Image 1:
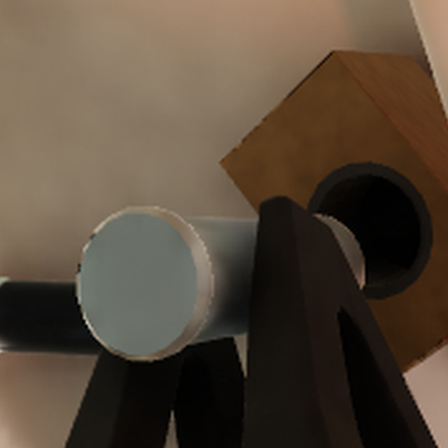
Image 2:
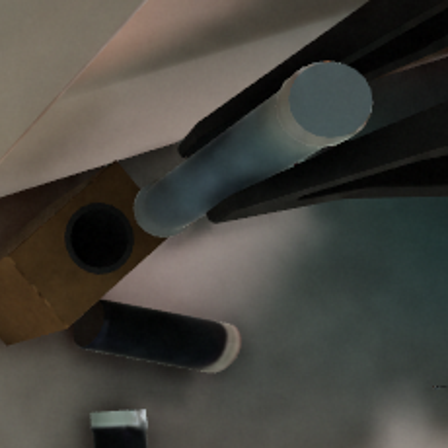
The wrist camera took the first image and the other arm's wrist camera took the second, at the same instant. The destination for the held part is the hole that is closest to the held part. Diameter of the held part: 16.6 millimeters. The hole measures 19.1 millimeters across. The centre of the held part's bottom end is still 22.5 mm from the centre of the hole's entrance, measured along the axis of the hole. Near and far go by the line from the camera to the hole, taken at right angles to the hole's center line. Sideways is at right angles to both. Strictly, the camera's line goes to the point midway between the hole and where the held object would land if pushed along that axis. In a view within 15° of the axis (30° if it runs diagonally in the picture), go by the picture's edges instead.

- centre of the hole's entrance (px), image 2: (99, 238)
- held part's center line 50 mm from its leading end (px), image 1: (137, 283)
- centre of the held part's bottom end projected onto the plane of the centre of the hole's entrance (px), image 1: (370, 248)
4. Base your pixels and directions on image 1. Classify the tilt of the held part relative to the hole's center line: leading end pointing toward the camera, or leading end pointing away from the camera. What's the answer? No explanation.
away
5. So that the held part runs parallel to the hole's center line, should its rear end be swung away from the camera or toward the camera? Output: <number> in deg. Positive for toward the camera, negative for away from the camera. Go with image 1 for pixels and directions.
-4.8
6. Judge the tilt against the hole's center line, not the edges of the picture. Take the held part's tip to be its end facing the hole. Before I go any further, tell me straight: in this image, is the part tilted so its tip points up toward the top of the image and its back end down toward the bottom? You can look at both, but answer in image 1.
No
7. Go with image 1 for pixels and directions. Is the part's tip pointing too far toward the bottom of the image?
Yes
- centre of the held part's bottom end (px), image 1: (314, 269)
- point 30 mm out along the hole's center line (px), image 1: (287, 255)
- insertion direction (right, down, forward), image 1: [0.49, -0.01, 0.87]
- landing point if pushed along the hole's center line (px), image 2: (108, 236)
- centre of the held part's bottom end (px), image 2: (162, 209)
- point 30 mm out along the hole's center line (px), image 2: (173, 201)
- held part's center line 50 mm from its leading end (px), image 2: (329, 100)
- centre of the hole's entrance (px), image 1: (366, 230)
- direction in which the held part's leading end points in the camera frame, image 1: [0.45, 0.12, 0.88]
